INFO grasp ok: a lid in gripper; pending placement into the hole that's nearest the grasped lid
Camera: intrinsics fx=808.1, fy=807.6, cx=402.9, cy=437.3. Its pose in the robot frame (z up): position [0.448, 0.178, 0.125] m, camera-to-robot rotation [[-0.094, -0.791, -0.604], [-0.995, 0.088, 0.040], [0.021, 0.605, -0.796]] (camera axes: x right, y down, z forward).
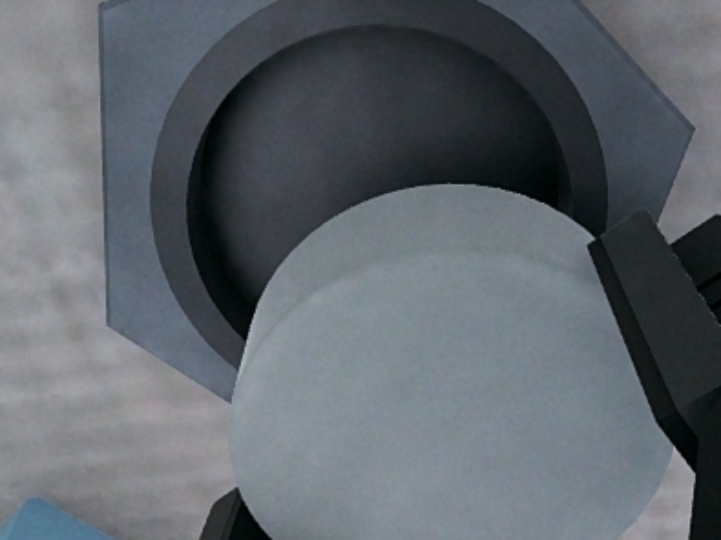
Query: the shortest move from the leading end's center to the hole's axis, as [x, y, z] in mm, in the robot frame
[11.7, 6.9, 0.0]

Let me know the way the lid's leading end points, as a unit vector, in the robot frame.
[0.01, 0.00, -1.00]

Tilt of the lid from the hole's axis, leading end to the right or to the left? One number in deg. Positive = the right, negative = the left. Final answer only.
0

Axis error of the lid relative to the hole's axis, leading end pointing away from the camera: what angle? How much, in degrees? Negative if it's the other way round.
-1

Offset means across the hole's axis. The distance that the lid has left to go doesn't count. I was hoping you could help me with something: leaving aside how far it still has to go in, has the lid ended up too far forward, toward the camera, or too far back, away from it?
back

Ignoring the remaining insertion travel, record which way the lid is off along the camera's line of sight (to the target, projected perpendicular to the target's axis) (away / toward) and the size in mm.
Away, 11.4 mm

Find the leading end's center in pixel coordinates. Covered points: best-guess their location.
(443, 371)

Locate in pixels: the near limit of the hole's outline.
(363, 24)

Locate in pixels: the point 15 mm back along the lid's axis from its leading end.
(450, 442)

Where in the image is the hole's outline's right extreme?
(572, 222)

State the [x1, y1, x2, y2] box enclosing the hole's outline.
[186, 26, 572, 393]

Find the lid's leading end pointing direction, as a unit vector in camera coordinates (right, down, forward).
[-0.02, -0.62, 0.79]

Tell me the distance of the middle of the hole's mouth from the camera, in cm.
11.6 cm

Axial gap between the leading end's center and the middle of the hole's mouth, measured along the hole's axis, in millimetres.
18.1 mm

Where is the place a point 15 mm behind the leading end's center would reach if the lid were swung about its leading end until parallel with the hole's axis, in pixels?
(451, 441)

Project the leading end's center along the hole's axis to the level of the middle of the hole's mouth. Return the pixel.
(435, 305)
